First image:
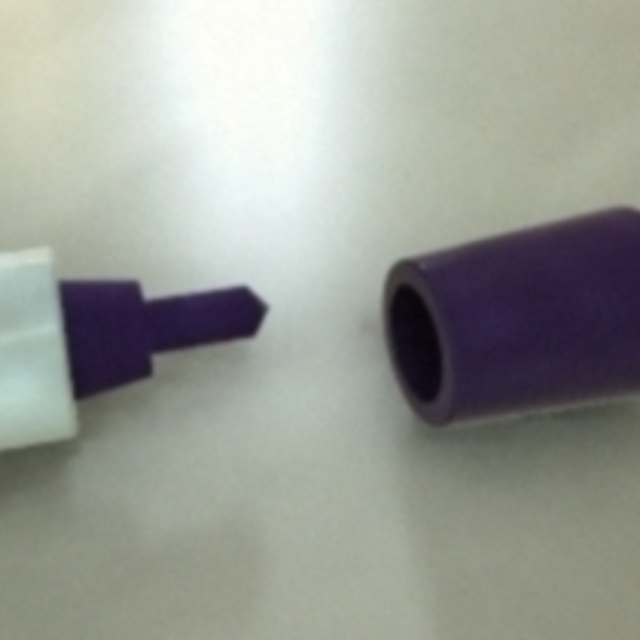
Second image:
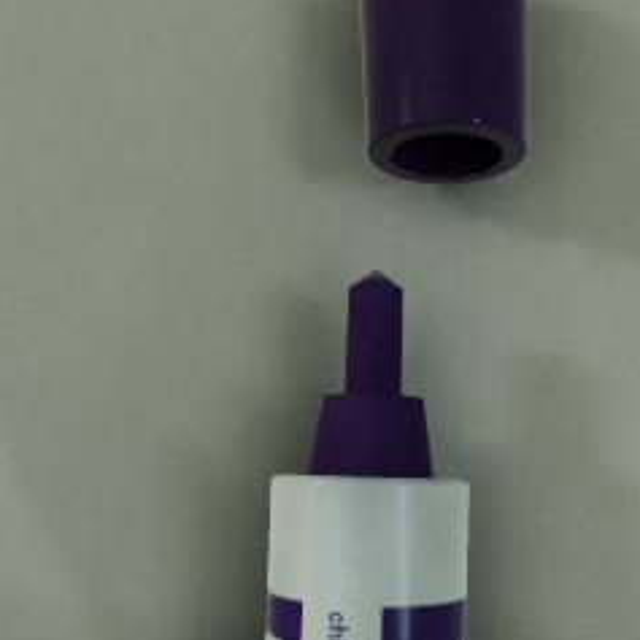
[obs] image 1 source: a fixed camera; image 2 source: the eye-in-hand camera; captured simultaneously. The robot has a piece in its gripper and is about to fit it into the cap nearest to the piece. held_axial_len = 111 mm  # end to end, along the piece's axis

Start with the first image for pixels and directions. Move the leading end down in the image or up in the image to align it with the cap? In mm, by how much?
Down, 5.8 mm
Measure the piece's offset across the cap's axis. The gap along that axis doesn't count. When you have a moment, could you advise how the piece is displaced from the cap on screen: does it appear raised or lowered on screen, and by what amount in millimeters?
Raised, 5.8 mm
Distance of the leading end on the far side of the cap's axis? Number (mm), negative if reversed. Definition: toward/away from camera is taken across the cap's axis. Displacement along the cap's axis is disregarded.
4.0
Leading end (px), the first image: x=269, y=307
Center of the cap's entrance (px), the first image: x=414, y=343
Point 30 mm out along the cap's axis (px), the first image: x=89, y=409
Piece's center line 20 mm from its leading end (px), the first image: x=54, y=342
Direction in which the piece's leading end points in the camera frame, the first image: [0.96, -0.13, 0.25]
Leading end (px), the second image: x=376, y=268
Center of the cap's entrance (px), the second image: x=447, y=156
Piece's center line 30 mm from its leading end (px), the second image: x=366, y=603
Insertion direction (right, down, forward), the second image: [0.01, -0.93, 0.36]
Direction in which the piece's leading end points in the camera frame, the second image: [0.03, -0.92, 0.38]
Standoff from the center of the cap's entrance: 12.0 mm
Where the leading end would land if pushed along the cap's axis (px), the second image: x=378, y=147
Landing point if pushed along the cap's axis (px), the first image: x=386, y=286
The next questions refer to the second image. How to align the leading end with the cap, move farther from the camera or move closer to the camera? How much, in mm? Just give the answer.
Farther, 2.2 mm
